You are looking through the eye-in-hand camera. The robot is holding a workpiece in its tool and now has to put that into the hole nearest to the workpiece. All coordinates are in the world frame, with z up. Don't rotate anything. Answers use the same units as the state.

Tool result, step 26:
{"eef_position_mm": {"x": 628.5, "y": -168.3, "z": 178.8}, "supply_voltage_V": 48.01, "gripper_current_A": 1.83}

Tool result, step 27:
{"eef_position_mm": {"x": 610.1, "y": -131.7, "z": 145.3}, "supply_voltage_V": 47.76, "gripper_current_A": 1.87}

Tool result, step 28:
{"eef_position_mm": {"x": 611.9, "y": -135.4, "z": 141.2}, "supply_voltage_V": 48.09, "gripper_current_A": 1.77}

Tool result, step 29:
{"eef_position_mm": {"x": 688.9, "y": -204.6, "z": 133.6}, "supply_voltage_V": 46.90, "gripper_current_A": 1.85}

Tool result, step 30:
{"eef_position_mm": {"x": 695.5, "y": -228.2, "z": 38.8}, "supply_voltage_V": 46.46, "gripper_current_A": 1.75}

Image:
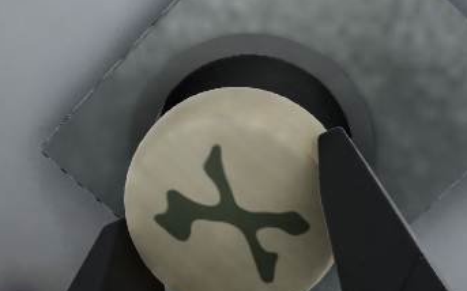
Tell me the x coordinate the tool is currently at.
695.5 mm
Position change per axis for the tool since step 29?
{"x": 6.6, "y": -23.6, "z": -94.8}
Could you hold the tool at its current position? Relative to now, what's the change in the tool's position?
{"x": 0.0, "y": 0.0, "z": 0.0}
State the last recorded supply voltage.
46.46 V
